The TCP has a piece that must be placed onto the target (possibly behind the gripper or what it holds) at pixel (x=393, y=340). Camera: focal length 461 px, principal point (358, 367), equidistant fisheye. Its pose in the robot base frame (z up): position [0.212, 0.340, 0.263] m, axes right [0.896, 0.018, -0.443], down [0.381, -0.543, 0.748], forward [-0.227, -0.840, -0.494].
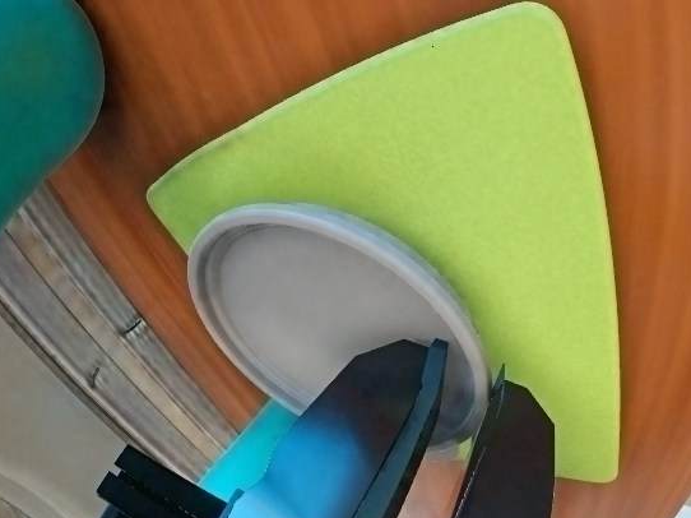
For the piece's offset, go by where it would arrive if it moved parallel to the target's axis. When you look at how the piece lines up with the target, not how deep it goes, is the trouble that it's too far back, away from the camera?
No
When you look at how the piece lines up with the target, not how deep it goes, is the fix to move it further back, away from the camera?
Yes
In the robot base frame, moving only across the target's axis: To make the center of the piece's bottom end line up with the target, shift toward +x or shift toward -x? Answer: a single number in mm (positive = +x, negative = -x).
8.7
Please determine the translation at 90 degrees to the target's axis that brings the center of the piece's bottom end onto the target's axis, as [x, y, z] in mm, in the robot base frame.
[8.7, -8.5, 0.0]
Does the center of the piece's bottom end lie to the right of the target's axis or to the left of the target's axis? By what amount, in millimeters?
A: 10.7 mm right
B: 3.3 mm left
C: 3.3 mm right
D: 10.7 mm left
D
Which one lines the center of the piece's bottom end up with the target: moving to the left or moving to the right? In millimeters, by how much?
10.7 mm right
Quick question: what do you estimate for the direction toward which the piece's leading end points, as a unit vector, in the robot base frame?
[0.00, -0.02, -1.00]
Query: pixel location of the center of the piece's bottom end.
(338, 332)
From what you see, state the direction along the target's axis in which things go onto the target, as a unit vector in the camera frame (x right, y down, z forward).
[0.44, -0.75, 0.49]
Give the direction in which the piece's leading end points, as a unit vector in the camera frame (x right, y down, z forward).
[0.44, -0.74, 0.51]
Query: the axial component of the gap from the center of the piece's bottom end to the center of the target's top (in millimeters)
9.1
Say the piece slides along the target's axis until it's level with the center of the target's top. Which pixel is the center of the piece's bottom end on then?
(358, 301)
